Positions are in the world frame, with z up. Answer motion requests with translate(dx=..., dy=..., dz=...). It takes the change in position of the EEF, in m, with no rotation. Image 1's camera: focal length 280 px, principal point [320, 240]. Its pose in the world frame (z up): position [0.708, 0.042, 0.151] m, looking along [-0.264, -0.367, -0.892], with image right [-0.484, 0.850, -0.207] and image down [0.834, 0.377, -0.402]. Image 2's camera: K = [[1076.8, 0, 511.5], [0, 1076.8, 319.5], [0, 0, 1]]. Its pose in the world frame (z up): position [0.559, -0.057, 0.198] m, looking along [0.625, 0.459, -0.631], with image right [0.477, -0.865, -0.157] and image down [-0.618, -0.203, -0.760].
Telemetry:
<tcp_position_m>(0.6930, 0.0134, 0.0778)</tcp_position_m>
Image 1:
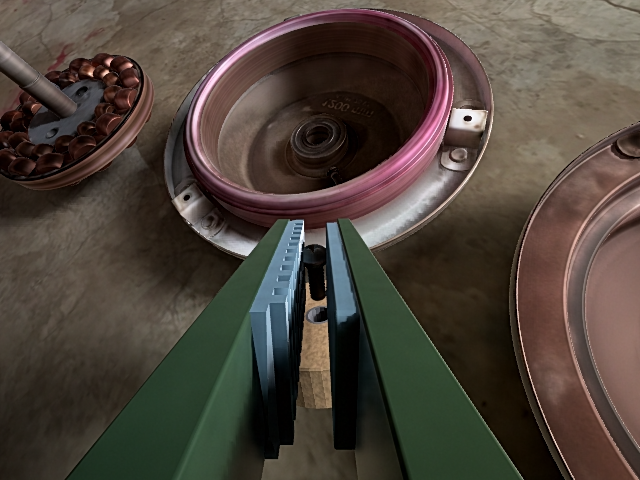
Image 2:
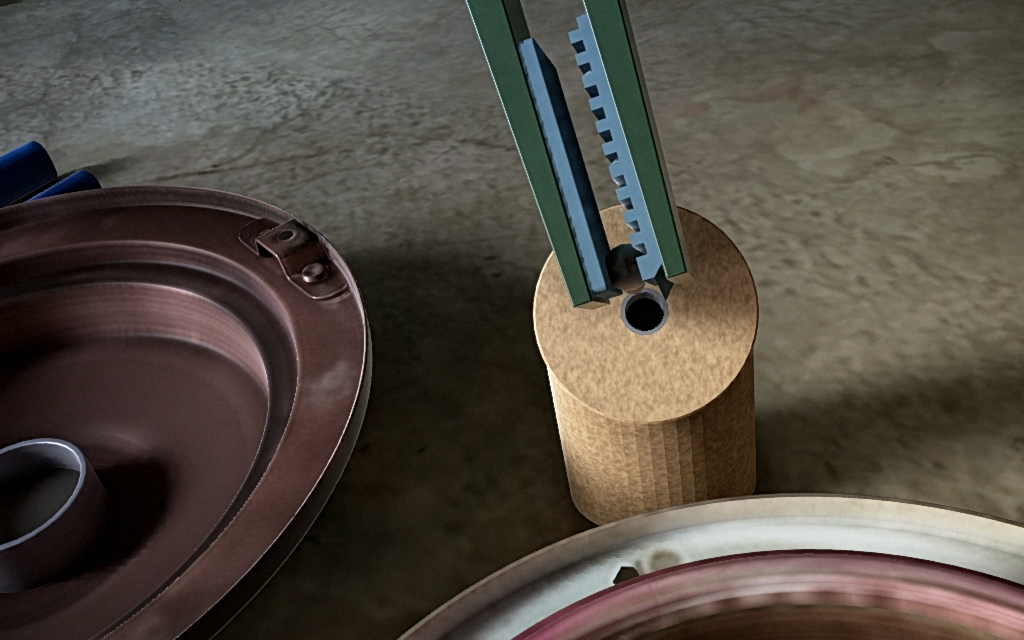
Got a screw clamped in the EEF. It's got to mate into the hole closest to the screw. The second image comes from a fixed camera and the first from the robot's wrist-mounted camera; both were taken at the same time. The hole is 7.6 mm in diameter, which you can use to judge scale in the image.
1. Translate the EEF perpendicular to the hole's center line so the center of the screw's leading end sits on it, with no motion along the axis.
translate(dx=-0.0022, dy=-0.0029, dz=-0.0031)
